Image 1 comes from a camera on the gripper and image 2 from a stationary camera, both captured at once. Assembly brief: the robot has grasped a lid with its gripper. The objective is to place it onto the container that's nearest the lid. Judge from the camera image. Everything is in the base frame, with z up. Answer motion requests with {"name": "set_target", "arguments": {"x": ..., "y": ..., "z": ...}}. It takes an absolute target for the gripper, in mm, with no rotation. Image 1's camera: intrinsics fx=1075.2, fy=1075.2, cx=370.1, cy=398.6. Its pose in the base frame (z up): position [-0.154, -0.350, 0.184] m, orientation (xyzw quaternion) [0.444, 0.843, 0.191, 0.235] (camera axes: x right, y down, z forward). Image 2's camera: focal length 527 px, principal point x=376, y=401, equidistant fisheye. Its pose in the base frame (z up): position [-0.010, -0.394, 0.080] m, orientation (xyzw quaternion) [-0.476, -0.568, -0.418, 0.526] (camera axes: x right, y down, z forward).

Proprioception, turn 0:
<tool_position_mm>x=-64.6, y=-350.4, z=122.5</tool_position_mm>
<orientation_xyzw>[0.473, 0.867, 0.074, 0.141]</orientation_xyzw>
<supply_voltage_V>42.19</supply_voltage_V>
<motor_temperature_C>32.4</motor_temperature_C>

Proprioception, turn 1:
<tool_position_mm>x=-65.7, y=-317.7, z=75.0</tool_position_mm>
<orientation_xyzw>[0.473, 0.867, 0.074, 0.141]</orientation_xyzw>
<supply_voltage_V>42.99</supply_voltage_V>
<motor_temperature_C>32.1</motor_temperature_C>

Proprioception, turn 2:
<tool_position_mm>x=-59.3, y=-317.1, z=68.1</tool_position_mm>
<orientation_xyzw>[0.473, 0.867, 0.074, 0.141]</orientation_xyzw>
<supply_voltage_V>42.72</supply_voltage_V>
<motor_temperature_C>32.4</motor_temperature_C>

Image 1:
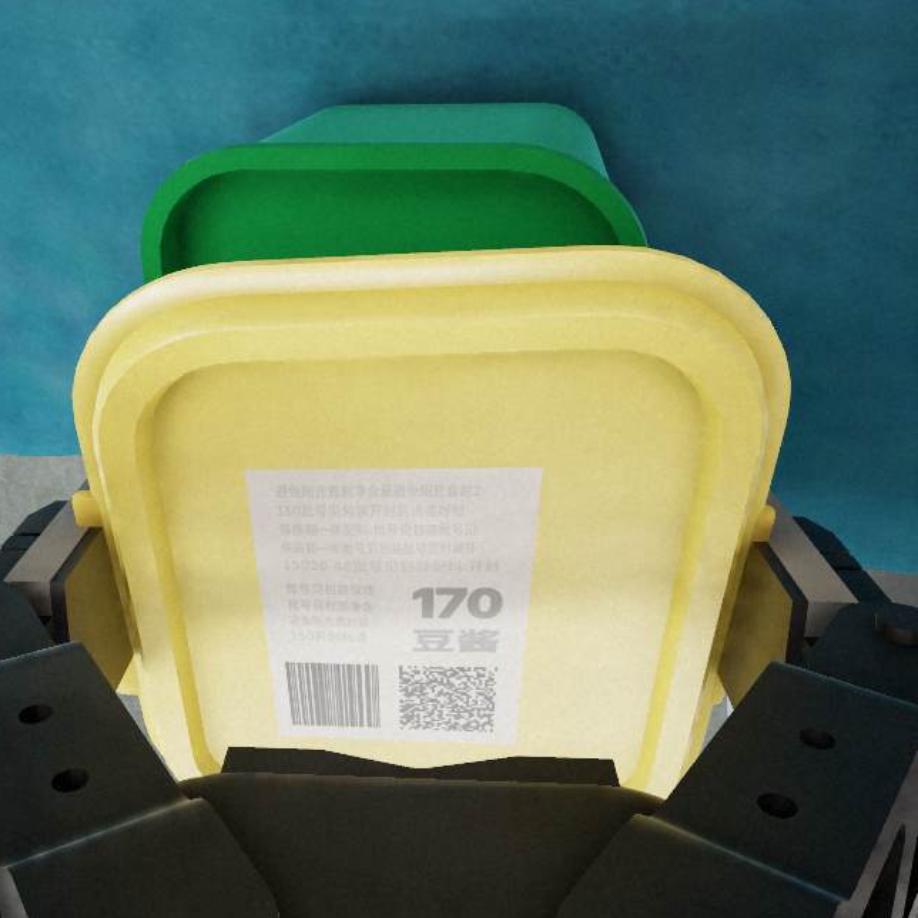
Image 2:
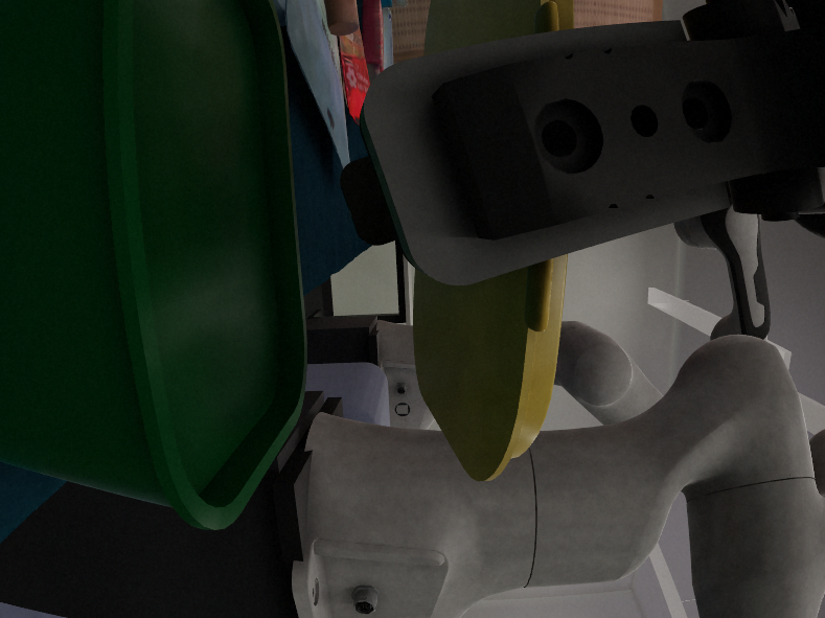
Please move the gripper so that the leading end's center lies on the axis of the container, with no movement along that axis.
{"name": "set_target", "arguments": {"x": -50.6, "y": -325.4, "z": 68.1}}
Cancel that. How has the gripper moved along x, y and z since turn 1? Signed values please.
x=6.4, y=0.6, z=-6.9
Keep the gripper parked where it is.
{"name": "set_target", "arguments": {"x": -59.3, "y": -317.1, "z": 68.1}}
